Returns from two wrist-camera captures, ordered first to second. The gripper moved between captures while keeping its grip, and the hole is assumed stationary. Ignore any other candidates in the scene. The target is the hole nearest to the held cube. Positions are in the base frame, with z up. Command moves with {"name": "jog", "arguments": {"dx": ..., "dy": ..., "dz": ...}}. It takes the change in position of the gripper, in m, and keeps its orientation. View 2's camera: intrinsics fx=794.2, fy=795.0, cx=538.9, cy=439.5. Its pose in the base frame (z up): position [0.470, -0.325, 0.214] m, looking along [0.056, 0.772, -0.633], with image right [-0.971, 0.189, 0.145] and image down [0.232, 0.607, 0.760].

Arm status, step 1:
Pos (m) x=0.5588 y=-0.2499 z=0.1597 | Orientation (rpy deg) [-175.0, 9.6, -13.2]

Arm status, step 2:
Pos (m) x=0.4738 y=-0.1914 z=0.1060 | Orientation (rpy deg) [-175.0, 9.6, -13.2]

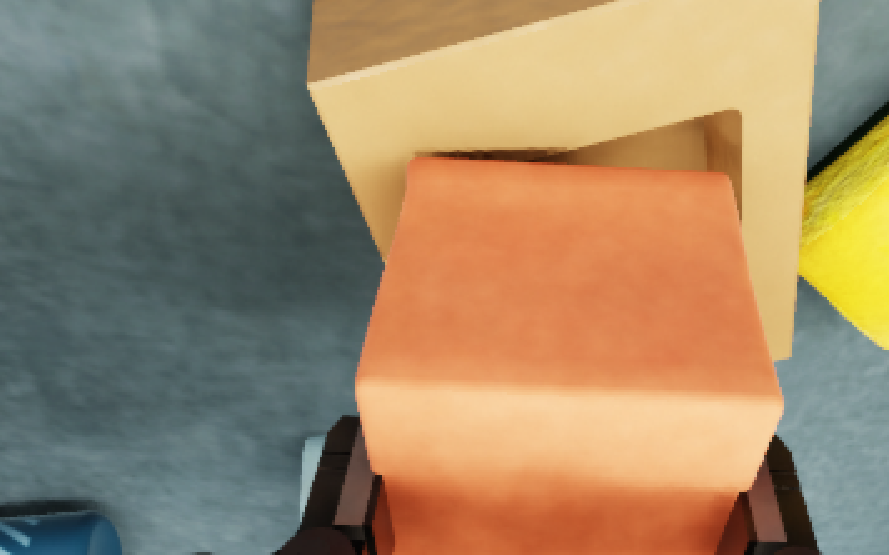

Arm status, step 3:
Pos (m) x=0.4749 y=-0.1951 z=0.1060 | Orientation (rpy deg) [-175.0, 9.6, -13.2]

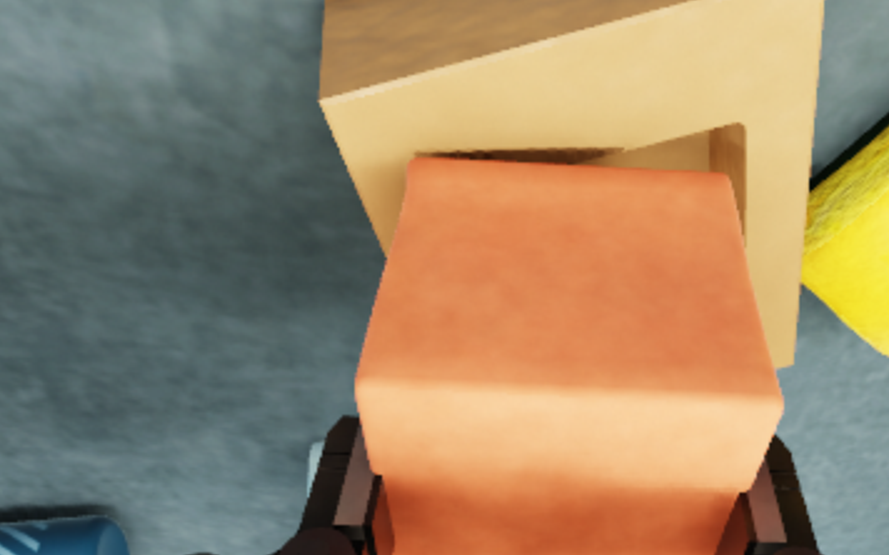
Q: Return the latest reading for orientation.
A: [-175.0, 9.6, -13.2]
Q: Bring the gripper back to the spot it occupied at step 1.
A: {"name": "jog", "arguments": {"dx": 0.0839, "dy": -0.0548, "dz": 0.0537}}
